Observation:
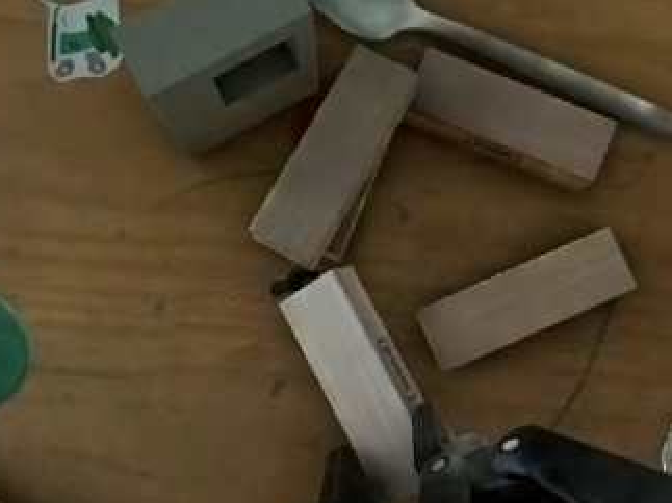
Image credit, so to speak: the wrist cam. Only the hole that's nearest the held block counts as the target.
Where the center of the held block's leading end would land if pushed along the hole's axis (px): [216, 104]
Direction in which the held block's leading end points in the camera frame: [-0.47, -0.88, 0.08]
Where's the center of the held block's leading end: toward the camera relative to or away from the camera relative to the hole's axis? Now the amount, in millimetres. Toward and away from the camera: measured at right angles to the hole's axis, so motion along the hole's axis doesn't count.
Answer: Away, 4 mm
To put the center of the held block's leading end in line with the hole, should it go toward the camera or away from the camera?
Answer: Toward
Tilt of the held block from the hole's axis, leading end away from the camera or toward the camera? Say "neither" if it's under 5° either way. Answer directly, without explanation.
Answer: neither
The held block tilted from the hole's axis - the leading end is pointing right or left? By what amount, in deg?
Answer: Right, 0.9°
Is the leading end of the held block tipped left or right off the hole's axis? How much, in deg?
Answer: Right, 0.9°
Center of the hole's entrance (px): [258, 72]
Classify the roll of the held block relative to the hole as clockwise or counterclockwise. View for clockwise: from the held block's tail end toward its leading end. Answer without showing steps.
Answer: Counterclockwise
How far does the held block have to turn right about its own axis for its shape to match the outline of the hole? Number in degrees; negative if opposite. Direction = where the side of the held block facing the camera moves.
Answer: 30.8
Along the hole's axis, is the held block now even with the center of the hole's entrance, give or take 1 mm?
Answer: No
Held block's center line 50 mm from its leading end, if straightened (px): [386, 415]
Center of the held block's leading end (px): [315, 284]
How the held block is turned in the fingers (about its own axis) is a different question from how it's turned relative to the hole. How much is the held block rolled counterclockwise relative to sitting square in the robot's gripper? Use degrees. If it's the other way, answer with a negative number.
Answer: 15.3
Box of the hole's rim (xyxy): [212, 34, 299, 107]
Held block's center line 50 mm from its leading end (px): [384, 416]
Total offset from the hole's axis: 18 mm
